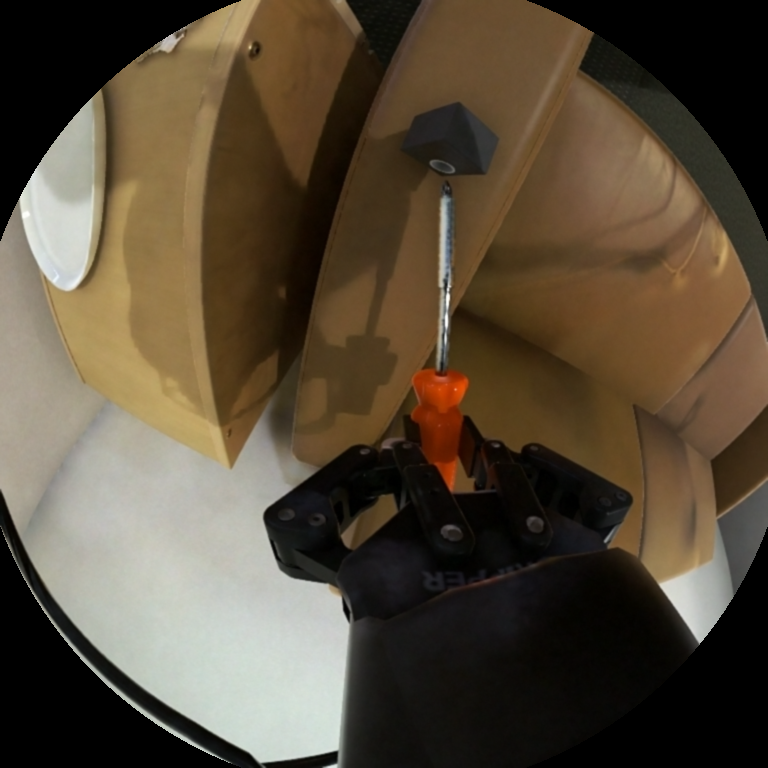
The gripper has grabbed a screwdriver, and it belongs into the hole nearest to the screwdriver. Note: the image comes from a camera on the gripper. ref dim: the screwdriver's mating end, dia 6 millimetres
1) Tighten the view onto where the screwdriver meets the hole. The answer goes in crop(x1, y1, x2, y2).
crop(400, 130, 500, 230)
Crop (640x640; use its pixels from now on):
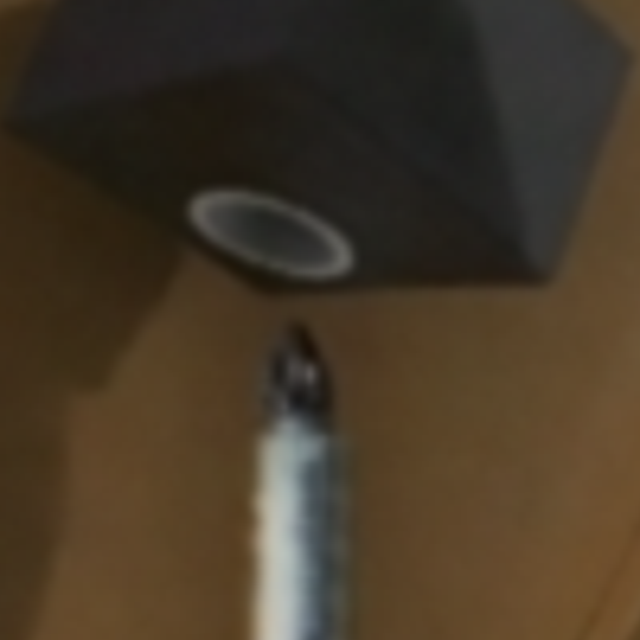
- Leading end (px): (295,322)
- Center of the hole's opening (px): (271,235)
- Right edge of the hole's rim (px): (338,260)
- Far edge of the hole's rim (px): (262,259)
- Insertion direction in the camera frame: [0.33, -0.87, -0.37]
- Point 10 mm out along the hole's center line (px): (229,338)
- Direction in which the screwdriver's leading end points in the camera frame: [0.01, -0.94, -0.33]
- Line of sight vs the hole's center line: 66.1°
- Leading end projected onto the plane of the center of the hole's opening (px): (311,282)
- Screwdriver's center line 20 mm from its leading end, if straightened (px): (214,531)
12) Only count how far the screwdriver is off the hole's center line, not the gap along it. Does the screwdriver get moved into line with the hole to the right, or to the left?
left
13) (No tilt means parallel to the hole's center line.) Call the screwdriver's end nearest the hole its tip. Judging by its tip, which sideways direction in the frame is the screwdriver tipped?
Left
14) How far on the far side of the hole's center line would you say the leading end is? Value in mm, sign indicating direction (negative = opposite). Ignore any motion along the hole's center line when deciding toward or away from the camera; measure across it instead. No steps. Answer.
6.4
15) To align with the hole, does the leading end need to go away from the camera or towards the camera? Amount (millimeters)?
Towards, 6.4 mm
